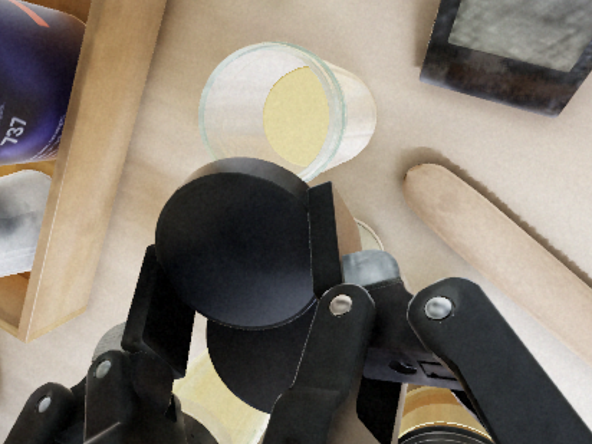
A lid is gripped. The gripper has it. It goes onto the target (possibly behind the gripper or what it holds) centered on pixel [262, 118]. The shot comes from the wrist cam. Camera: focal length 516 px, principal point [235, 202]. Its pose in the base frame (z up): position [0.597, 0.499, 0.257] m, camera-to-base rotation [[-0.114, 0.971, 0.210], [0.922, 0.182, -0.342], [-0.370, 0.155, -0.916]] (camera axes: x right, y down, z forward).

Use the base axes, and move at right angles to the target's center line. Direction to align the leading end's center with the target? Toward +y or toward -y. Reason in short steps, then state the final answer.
Move toward the bottom of the picture ≈ -33.3 mm, along [0.90, 0.44, 0.00]
Move away from the viewer ≈ -11.3 mm, along [0.44, -0.90, 0.00]
y: -33.3 × 0.44 + -11.3 × -0.9 = -4.5 mm
Answer: -y

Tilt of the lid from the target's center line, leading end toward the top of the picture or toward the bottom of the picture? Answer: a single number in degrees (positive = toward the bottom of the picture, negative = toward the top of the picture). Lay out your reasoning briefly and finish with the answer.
Leading end at [247, 236]
10 mm back along its center line: [239, 253]
If it were straight, that would be at [235, 244]
The difference has a component of 9.7 px toward the bottom of the picture
At about 3.52 px/mm, that's 9.7 / 3.52 = 2.8 mm
Its back end leans asin(2.8 / 10) = 16° that way, so its leading end points toward the top of the picture
Answer: -16

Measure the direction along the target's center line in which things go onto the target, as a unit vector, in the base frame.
[0.00, 0.00, -1.00]

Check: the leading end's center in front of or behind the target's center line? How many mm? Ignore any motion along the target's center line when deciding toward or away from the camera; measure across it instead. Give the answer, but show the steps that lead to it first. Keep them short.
Leading end at [247, 236], target at [262, 118]
Gap along the axis ≈ 13.9 mm
Pushed straight on, it lands at [262, 227]
Its miss has a component of 33.3 px away from the viewer
Scale that way ≈ 2.95 px/mm
Offset = 33.3 / 2.95 = 11.3 mm
Answer: Behind, 11.3 mm

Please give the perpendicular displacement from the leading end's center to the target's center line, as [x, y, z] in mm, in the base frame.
[-34.9, -4.6, 0.0]

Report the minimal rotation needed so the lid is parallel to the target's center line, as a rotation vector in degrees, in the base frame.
[8, -14, 0]

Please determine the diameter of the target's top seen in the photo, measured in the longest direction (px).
149 px

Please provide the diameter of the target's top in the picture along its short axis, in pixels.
137 px

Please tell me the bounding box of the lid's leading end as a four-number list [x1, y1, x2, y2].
[168, 156, 333, 307]

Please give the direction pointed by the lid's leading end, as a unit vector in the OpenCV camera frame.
[0.25, -0.41, 0.88]
